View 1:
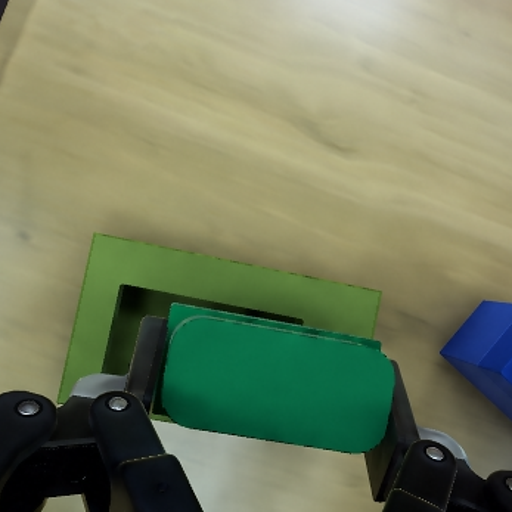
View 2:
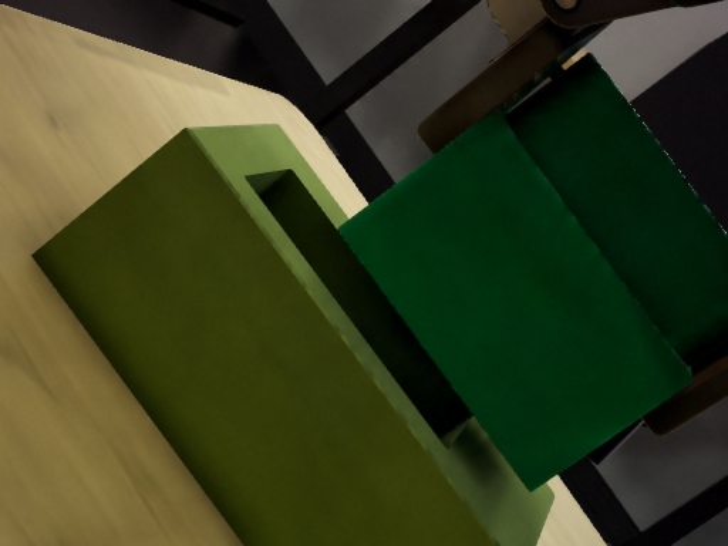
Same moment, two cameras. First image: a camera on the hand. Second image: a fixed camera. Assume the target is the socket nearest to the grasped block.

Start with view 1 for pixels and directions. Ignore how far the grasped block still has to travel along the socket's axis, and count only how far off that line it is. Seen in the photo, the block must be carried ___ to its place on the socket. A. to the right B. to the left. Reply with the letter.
B
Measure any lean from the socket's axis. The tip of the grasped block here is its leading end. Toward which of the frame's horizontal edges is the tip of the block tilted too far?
Toward the bottom edge
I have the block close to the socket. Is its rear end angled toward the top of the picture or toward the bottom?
Top
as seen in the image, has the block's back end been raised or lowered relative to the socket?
it's been raised.
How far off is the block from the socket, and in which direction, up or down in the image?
4 mm down
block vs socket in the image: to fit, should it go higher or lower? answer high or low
high
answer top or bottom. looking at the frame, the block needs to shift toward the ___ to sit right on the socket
top
